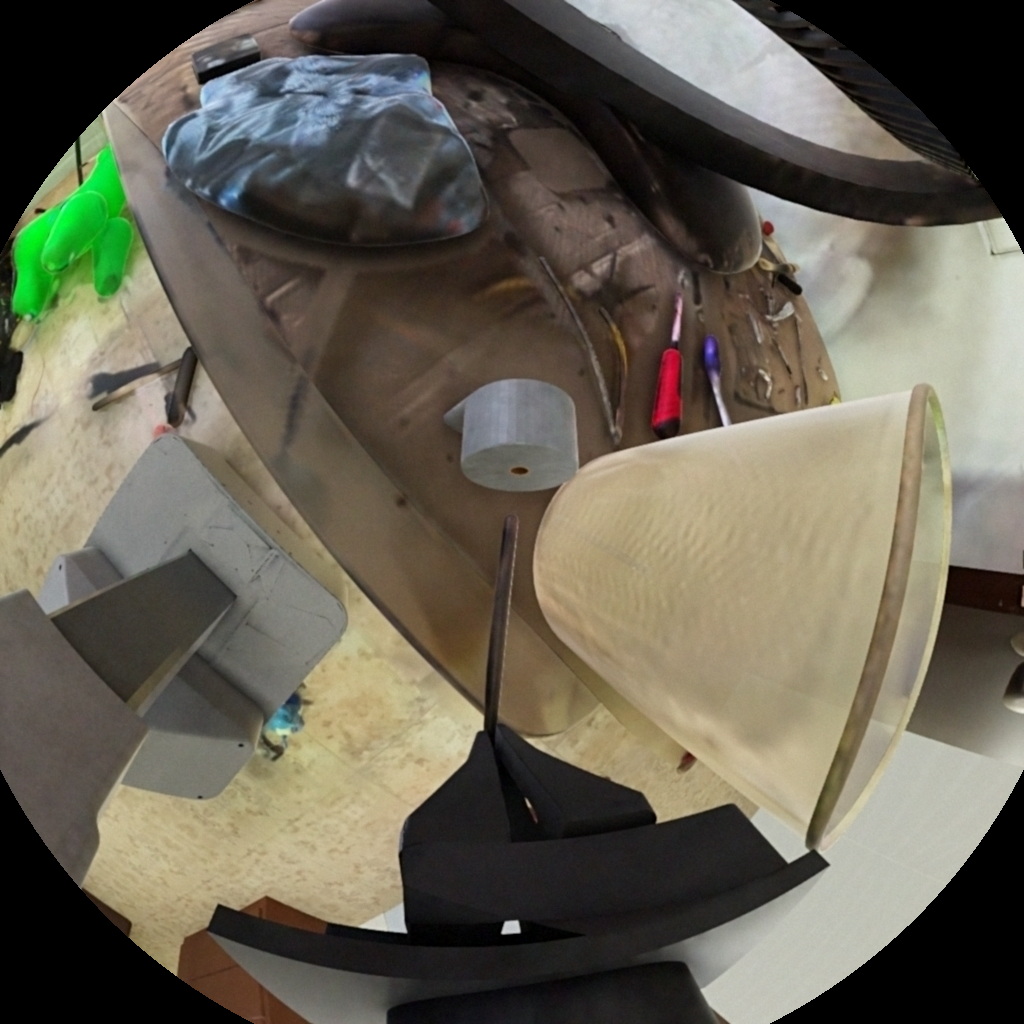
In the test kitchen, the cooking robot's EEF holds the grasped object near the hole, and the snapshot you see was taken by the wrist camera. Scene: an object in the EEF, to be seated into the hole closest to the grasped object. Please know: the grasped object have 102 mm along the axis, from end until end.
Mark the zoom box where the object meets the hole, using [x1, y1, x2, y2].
[440, 440, 600, 600]
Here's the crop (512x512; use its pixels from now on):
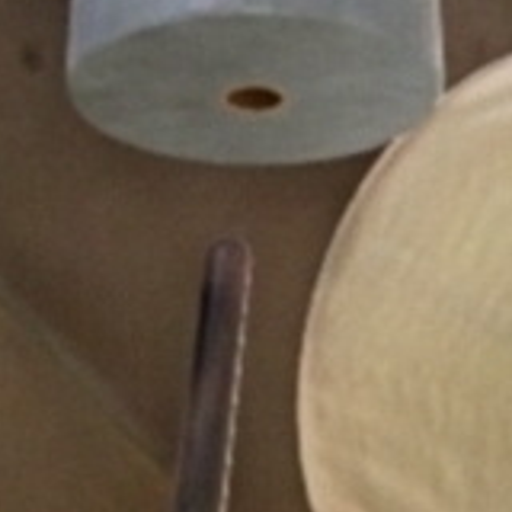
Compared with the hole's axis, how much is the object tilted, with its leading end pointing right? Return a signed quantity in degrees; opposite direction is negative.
+5
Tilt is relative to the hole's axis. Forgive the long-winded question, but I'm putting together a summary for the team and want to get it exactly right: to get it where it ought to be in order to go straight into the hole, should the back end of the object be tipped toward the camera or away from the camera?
Toward
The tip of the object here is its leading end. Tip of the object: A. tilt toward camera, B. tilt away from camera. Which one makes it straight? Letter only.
B
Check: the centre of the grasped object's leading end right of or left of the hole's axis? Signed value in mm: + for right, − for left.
-2.5
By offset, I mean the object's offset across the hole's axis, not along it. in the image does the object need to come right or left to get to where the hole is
right
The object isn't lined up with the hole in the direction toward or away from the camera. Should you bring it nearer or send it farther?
Nearer
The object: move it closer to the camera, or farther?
Closer
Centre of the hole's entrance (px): (254, 99)
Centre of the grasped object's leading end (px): (229, 235)
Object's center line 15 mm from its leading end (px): (216, 375)
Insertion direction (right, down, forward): [0.01, -0.95, 0.30]
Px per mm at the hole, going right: 9.1
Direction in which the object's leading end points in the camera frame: [0.09, -0.99, 0.06]
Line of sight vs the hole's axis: 66 degrees
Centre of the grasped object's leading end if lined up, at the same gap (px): (253, 231)
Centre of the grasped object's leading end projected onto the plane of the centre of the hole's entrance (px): (231, 104)
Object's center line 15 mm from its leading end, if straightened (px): (227, 373)
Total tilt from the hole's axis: 15 degrees
